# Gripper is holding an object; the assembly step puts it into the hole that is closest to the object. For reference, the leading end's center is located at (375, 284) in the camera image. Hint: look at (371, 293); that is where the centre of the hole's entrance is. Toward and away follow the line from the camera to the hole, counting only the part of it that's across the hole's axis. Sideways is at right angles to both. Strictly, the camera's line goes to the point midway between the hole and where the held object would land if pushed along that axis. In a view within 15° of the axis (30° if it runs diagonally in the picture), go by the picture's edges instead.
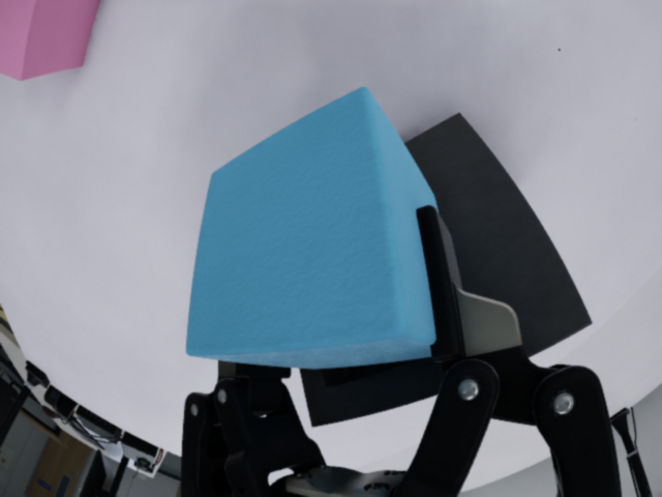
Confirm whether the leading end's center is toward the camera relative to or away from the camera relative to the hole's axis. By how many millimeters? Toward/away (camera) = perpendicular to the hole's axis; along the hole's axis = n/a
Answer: Toward, 4.2 mm

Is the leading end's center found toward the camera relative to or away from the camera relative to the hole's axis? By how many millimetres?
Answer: Toward, 4.2 mm

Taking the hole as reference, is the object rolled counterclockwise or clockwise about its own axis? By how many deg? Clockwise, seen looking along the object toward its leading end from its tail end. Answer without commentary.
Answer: Clockwise, 12°

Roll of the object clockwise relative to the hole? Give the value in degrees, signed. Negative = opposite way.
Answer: 12

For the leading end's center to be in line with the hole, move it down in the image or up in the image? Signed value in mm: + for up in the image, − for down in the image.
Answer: -3.9

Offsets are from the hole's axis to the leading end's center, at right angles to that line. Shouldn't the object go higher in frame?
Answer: No

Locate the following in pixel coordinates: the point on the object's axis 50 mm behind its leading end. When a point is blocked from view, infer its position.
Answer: (292, 235)

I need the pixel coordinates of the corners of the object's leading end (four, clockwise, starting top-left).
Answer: (311, 236), (434, 194), (464, 351), (313, 369)

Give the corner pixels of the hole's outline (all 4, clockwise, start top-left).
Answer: (298, 260), (411, 198), (471, 336), (326, 388)

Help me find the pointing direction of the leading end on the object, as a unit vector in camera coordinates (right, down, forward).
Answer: [0.54, 0.34, 0.77]

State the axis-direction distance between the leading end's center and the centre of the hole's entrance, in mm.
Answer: 8.3 mm

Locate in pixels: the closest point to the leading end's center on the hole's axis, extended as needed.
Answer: (362, 288)

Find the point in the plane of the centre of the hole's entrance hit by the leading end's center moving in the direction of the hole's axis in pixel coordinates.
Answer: (383, 289)
